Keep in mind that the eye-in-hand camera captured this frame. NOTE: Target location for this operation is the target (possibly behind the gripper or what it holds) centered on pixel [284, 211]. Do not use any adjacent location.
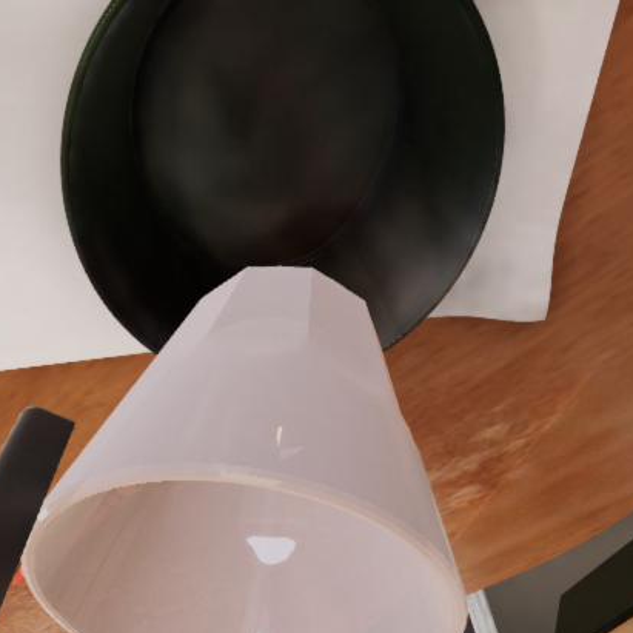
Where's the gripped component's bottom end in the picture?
(285, 342)
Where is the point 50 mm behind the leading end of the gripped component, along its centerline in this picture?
(245, 567)
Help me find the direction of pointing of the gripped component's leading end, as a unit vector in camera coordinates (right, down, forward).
[0.14, -0.73, 0.67]
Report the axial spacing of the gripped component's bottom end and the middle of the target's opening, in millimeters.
17.2 mm
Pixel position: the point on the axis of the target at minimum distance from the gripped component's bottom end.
(296, 263)
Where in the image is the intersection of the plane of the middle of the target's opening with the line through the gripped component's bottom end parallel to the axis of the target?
(275, 289)
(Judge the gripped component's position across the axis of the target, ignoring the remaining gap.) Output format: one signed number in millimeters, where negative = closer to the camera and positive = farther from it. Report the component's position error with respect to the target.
16.7
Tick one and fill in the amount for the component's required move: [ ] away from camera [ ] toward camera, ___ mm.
Toward camera, 16.7 mm
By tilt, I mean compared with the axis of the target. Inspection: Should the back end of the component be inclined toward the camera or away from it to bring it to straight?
The back end should be inclined 3° away from the camera.
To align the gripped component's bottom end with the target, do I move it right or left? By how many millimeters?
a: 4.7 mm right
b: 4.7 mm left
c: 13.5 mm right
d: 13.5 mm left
a
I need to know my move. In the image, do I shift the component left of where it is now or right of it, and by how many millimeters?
Right of it, 4.7 mm
